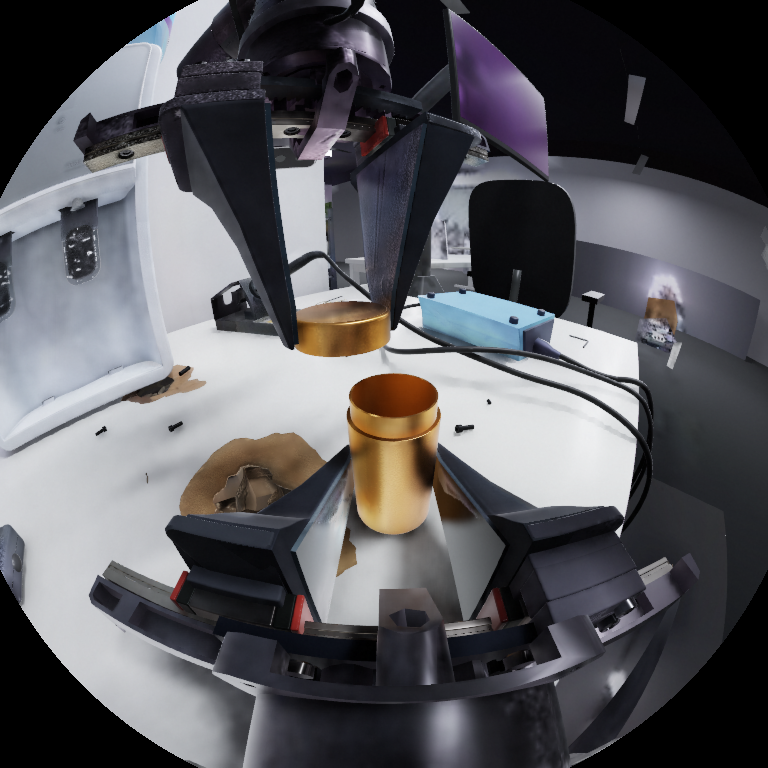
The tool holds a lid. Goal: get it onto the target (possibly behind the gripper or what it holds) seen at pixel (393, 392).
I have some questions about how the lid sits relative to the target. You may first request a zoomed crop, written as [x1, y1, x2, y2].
[180, 230, 480, 530]
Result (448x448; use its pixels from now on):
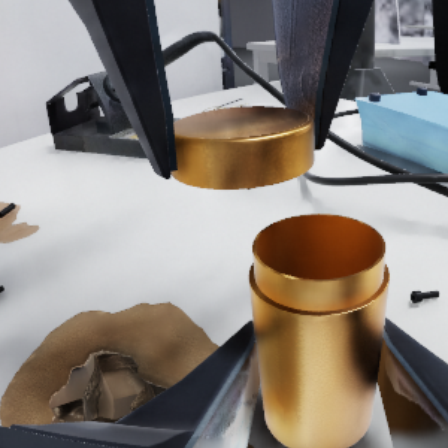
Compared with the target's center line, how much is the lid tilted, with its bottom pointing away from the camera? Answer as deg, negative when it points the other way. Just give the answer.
-1
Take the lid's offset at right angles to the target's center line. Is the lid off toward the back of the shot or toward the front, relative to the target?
Toward the back
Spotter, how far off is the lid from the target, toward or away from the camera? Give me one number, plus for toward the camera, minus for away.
-10 mm
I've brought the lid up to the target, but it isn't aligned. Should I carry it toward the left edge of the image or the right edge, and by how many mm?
The right edge, 17 mm
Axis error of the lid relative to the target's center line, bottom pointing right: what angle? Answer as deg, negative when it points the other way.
0
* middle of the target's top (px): (319, 243)
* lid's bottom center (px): (242, 163)
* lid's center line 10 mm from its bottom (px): (239, 121)
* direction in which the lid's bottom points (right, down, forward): [0.02, 0.89, 0.46]
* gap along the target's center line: 16 mm
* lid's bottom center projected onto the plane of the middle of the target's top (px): (247, 225)
